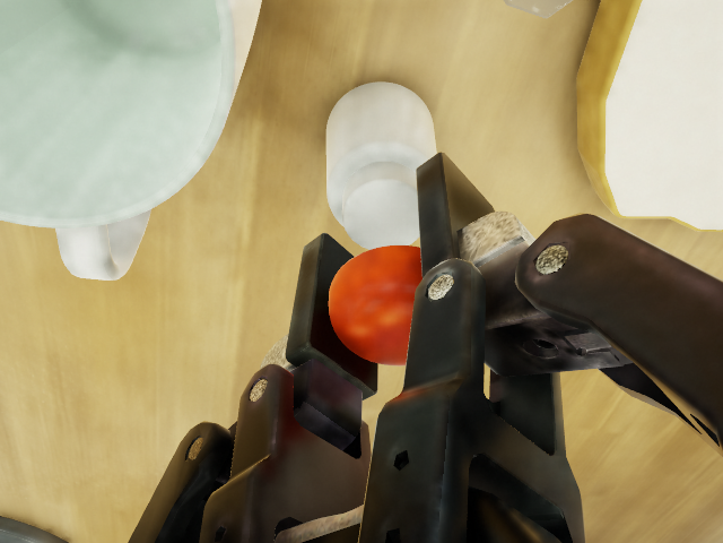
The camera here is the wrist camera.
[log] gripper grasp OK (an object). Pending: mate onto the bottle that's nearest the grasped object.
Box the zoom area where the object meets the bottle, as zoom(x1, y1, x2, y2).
zoom(270, 110, 560, 400)
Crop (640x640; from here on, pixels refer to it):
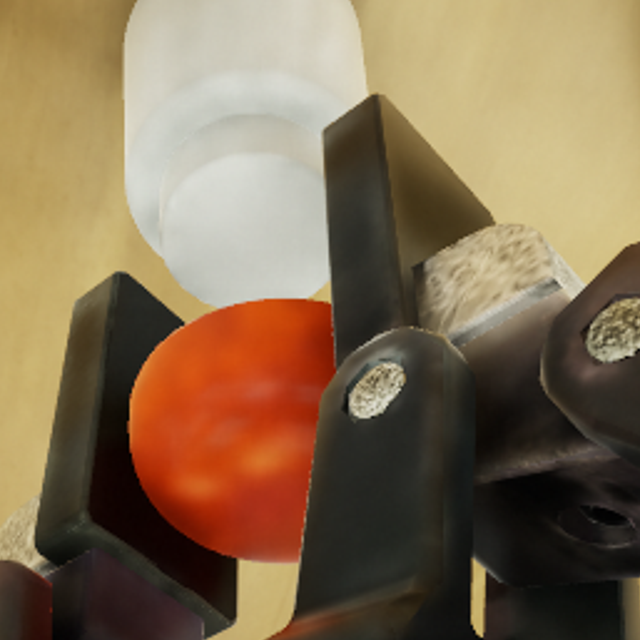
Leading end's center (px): (283, 409)
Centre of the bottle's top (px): (253, 239)
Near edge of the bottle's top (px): (247, 153)
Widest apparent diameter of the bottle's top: 192 px
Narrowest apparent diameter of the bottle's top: 160 px
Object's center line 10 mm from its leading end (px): (284, 487)
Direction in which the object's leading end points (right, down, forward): [0.03, -0.69, 0.73]
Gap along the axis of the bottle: 29 mm
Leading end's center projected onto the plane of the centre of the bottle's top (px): (269, 247)
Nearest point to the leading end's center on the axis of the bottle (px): (264, 401)
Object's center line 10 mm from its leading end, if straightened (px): (288, 480)
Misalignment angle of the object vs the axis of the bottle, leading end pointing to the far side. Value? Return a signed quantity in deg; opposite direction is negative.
-5.4
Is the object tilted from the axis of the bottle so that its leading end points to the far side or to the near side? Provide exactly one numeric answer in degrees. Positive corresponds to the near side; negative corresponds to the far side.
5.4
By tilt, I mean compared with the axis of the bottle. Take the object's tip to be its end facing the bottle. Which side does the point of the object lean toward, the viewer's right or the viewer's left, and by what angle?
The viewer's right, 2.4°
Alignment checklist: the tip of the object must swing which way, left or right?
left
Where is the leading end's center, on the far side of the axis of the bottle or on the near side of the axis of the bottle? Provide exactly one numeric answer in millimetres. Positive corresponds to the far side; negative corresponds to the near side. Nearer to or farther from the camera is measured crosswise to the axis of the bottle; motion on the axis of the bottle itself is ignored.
1
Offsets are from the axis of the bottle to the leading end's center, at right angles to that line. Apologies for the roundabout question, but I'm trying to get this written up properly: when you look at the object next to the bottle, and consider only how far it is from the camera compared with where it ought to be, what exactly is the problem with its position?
It's too far from the camera
